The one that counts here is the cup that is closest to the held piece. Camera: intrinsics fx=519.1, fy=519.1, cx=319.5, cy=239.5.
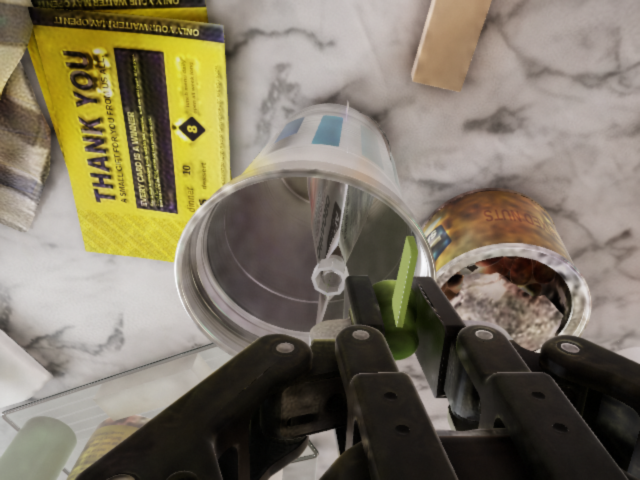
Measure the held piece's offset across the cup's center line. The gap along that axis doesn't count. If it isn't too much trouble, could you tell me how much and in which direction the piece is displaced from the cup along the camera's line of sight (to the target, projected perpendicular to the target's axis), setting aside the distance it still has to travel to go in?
15 mm toward the camera
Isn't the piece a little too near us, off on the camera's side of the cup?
Yes
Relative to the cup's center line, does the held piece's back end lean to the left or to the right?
right
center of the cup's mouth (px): (301, 288)
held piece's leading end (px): (388, 298)
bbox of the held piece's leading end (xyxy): [361, 276, 414, 318]
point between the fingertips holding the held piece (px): (385, 302)
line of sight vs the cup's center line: 38°
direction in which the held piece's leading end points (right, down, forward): [0.00, -0.54, 0.84]
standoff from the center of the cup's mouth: 19 mm
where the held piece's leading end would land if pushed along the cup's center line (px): (387, 264)
